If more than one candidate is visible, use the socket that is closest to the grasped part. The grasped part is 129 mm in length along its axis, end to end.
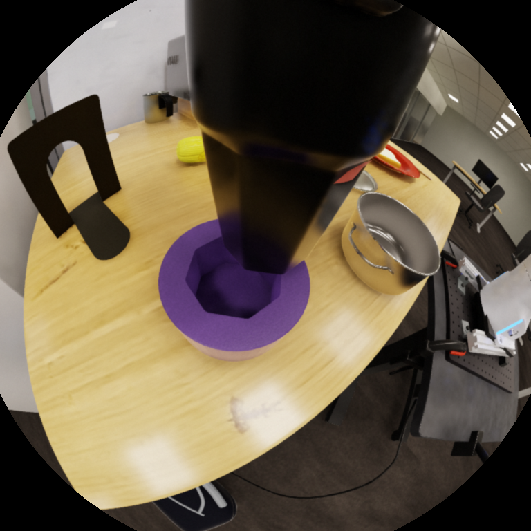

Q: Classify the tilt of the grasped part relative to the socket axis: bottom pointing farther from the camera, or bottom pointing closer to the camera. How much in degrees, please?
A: Farther, 3°
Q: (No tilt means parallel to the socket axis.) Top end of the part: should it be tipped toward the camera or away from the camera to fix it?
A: away
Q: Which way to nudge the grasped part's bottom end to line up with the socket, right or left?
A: Left
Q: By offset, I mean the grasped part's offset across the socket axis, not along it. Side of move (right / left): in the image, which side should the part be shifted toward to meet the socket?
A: Left
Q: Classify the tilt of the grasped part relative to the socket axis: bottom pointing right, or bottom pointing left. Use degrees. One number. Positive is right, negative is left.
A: 3
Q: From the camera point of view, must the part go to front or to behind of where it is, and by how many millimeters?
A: To front, 15.4 mm
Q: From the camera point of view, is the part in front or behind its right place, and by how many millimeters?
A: Behind, 15.4 mm
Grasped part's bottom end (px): x=267, y=237
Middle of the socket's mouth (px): x=234, y=271
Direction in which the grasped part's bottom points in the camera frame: [-0.11, 0.52, 0.85]
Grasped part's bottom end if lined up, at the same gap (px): x=236, y=252
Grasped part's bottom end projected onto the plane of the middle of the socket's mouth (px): x=262, y=256
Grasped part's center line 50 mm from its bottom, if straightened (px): x=286, y=164
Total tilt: 4°
